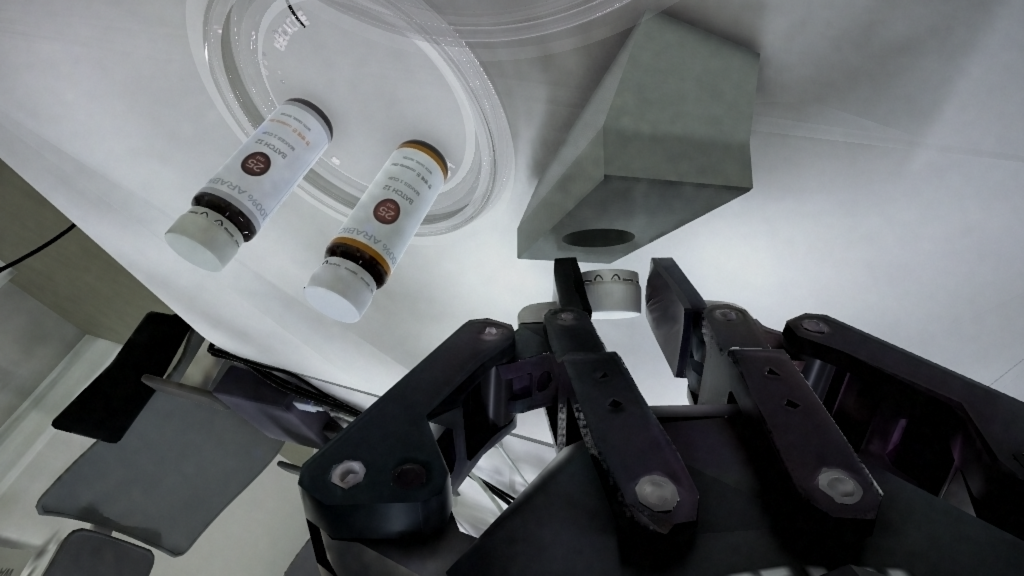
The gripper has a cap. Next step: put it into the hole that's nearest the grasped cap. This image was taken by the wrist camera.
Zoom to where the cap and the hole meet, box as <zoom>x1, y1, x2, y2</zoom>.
<zoom>500, 190, 670, 360</zoom>
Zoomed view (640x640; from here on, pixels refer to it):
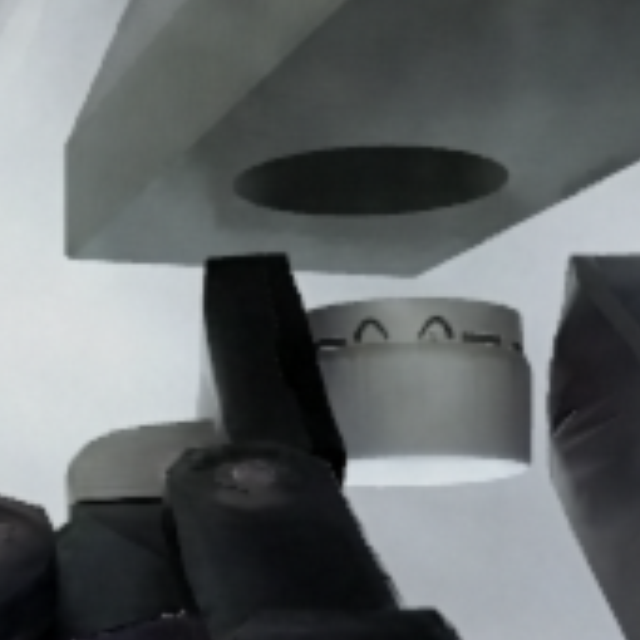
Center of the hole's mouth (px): [369, 183]
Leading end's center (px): [400, 320]
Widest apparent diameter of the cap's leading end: 239 px
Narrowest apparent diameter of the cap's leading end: 43 px
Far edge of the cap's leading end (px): [400, 340]
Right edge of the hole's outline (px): [508, 177]
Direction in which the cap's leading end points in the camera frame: [0.00, -0.99, 0.16]
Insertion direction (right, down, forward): [0.00, -0.99, 0.17]
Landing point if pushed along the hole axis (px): [397, 203]
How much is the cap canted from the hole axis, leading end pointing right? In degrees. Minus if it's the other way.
-0.4
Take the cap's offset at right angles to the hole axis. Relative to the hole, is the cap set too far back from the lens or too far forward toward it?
Too far back from the lens, 7.2 mm.
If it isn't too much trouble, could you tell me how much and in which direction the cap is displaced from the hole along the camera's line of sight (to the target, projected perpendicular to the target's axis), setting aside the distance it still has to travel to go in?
7.2 mm away from the camera
